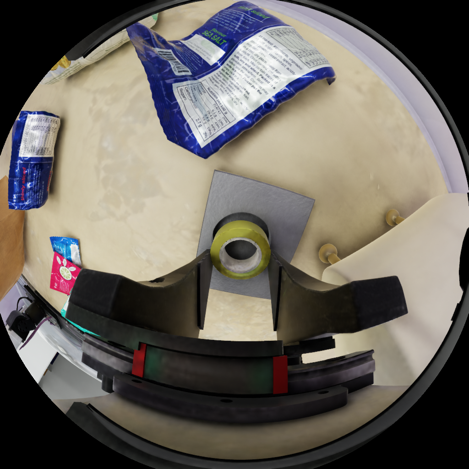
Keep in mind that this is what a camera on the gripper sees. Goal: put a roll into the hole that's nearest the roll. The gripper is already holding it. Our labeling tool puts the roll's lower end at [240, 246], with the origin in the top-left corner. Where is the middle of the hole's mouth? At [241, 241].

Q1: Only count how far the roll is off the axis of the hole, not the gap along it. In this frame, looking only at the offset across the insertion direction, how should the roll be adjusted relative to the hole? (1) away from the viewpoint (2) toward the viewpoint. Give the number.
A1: 2
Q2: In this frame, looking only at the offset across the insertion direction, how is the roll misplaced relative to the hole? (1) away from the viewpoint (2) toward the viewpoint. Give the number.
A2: 1
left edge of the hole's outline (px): [211, 243]
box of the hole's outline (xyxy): [211, 212, 270, 266]
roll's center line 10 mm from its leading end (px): [240, 251]
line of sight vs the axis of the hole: 24°
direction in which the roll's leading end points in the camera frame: [0.05, -0.42, 0.91]
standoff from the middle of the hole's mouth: 3 mm
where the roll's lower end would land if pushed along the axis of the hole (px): [240, 244]
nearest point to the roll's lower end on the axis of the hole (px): [241, 242]
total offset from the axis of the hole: 3 mm
